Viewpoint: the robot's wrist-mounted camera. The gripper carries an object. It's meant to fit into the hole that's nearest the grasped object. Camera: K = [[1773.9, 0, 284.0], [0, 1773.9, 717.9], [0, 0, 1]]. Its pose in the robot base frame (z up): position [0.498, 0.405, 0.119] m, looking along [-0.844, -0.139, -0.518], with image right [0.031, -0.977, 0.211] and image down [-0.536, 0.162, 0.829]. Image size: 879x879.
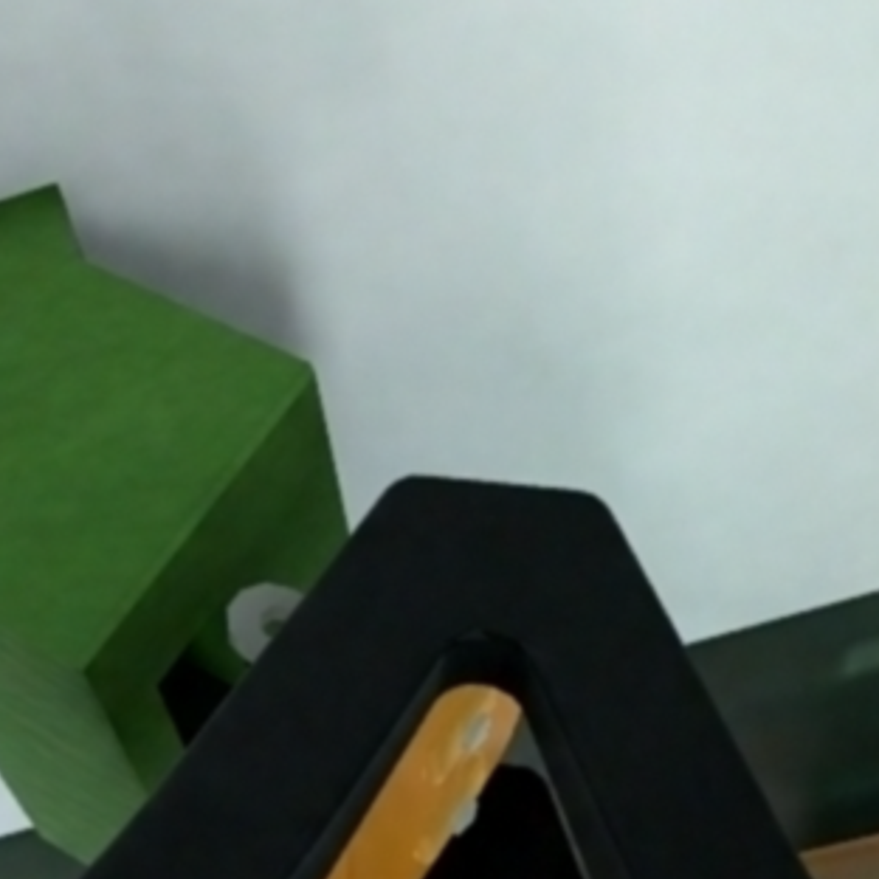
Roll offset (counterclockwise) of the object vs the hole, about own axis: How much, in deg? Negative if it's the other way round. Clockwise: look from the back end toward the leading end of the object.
-8

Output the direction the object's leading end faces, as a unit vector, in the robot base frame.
[-0.04, 0.71, -0.71]

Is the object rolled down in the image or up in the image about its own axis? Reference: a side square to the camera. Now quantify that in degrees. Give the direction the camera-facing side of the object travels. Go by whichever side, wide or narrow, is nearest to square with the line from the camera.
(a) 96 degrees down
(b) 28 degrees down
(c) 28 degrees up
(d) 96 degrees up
c

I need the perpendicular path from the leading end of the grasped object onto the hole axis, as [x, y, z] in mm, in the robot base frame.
[-10.4, -1.8, -0.2]

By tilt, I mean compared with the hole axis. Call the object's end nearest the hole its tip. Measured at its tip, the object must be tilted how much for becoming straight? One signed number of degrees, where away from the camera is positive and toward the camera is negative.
+4°

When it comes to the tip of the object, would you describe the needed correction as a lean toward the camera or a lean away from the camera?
Away

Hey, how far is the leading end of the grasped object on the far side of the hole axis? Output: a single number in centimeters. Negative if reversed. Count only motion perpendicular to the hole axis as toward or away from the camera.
-0.99

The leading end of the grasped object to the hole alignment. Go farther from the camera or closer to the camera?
Farther

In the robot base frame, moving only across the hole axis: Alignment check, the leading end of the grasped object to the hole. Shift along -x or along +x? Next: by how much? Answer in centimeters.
-x, 1.04 cm

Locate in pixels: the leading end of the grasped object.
(237, 652)

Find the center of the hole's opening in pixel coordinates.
(210, 693)

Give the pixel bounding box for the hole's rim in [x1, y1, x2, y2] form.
[156, 598, 258, 780]

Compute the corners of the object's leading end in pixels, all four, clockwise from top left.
(252, 574), (258, 678), (223, 725), (213, 623)

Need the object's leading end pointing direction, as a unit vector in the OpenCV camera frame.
[-0.84, -0.45, 0.30]

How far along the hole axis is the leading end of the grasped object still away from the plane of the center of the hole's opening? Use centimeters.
0.48 cm

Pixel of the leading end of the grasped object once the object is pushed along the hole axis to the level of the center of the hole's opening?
(187, 625)
